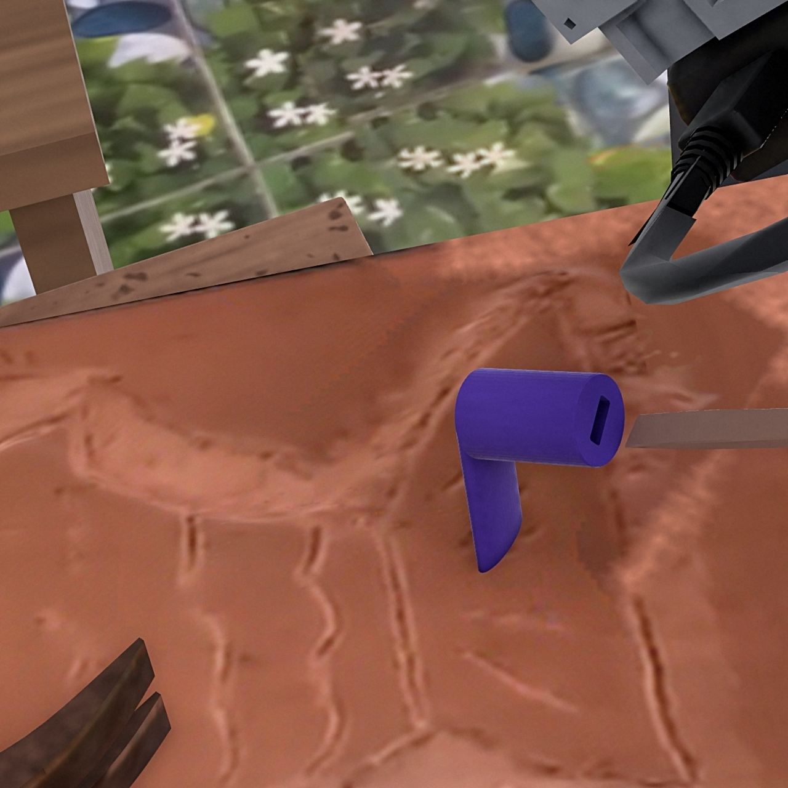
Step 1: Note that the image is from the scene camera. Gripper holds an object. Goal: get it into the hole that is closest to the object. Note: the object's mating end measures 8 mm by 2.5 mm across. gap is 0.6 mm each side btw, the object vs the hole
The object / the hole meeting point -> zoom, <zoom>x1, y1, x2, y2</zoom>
<zoom>550, 310, 780, 540</zoom>
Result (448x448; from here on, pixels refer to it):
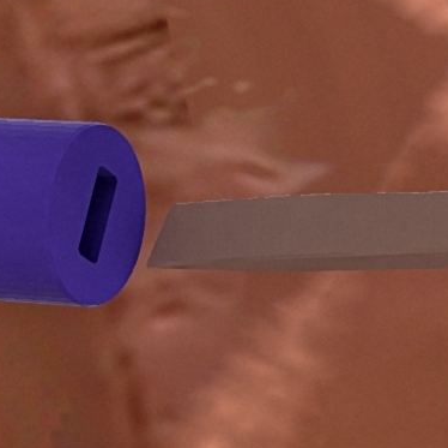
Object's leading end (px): [160, 235]
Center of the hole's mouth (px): [98, 215]
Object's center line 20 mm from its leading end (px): [333, 232]
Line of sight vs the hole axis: 57.7°
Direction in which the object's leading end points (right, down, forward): [-0.76, 0.03, 0.65]
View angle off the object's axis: 55.6°
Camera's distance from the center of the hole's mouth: 44.3 cm
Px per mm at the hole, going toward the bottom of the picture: 10.2
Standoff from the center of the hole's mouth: 2.6 mm
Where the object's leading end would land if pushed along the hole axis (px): [137, 234]
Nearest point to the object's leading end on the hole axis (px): [120, 216]
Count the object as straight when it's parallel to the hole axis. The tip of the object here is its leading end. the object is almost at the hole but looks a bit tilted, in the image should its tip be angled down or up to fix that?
its tip should be angled up.
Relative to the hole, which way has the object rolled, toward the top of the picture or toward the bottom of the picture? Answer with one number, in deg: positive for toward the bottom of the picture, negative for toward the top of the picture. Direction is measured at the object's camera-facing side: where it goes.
-16.6
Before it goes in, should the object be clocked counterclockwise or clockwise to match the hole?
counterclockwise
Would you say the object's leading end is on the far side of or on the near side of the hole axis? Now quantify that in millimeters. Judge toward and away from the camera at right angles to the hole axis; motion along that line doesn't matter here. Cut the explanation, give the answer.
Far side, 7.6 mm
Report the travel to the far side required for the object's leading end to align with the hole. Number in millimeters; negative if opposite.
-7.6
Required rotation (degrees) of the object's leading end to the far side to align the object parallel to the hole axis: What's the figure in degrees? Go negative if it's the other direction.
-3.0
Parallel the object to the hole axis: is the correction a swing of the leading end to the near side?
Yes
